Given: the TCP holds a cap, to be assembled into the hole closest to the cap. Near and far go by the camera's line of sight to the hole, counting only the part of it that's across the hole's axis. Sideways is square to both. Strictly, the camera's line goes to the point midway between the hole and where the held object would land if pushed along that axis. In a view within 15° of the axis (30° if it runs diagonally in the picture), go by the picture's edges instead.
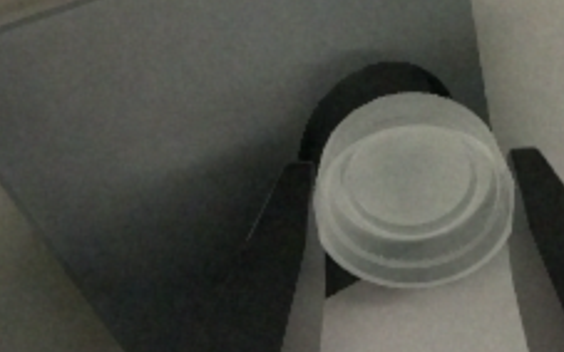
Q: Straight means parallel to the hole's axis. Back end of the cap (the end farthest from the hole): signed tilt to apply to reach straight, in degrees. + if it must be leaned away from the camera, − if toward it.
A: 14.7°
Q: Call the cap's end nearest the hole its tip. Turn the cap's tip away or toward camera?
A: toward
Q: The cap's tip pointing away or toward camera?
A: away
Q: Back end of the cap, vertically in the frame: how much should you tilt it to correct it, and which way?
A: 23.9°, up
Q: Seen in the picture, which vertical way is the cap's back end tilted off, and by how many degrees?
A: Down, 23.9°
